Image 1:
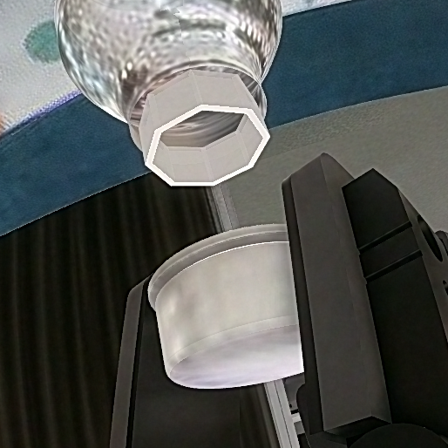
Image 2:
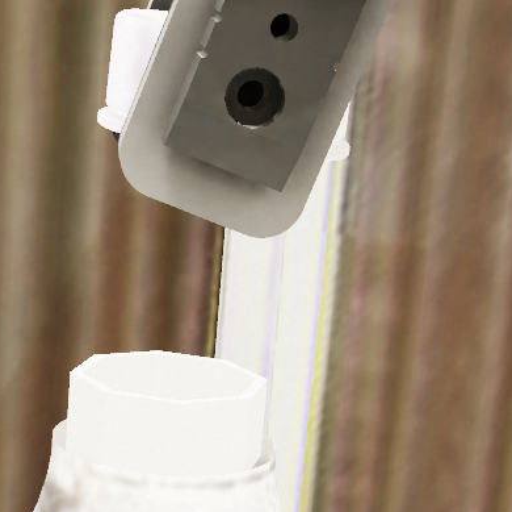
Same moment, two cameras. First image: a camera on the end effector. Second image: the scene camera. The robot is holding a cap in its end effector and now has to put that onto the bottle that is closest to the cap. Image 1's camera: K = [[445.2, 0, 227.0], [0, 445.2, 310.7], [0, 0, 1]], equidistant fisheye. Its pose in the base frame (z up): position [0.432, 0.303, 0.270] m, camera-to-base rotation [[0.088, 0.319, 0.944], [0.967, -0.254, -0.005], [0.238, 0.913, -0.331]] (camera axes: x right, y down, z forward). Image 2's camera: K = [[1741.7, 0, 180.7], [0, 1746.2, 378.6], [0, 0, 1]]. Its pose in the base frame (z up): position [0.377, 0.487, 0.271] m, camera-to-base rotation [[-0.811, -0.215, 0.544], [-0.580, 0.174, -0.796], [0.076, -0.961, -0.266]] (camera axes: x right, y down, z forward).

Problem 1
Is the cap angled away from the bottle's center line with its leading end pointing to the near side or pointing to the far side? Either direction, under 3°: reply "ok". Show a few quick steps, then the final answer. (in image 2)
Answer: If it were straight, the cap would be seen about 83° from end-on
It's seen about 84° from end-on
Its tail end leans 84 - 83 = 1° to the far side, so its leading end points to the near side
=> ok
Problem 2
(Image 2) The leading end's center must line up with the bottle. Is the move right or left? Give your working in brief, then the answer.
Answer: Leading end at (222, 138), bottle at (169, 375)
Gap along the axis ≈ 31.6 mm
Pushed straight on, it lands at (202, 383)
Its miss has a component of 33.1 px right
Scale that way ≈ 7.7 px/mm
Offset = 33.1 / 7.7 = 4.3 mm
=> left
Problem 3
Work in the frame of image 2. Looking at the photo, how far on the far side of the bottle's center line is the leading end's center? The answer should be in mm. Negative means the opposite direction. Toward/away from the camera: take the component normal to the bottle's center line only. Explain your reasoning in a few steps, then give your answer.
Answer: Image 2: leading end at (222, 138), bottle at (169, 375)
Image 1: leading end at (247, 278), bottle at (208, 149)
Let g be the gap along the axis, d the offset away from image 2's camera, and s the offset to the right in image 2
s ≈ 4.3 mm
In image 2 it looks 29.8 mm out along the axis: 0.96 g + 0.26 d = 29.8
In image 1 it looks 0.3 mm across the axis (right is positive): -0.86 d - 0.51 s = 0.3
Solving: g = 31.8 mm, d = -2.9 mm
=> -2.9
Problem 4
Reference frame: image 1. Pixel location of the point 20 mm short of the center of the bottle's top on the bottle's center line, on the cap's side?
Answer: (232, 232)
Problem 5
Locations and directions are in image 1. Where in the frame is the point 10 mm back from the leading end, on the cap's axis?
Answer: (261, 338)
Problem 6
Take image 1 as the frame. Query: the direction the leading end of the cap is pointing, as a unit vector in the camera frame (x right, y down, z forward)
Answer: [-0.19, -0.91, 0.36]
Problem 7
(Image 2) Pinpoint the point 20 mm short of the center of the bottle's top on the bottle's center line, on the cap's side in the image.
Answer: (181, 224)
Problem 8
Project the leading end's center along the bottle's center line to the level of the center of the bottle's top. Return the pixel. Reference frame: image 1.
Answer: (204, 133)
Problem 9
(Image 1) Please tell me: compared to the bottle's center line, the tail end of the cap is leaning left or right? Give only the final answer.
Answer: left
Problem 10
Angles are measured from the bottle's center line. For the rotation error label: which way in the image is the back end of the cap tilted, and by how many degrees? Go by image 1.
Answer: Left, 3°
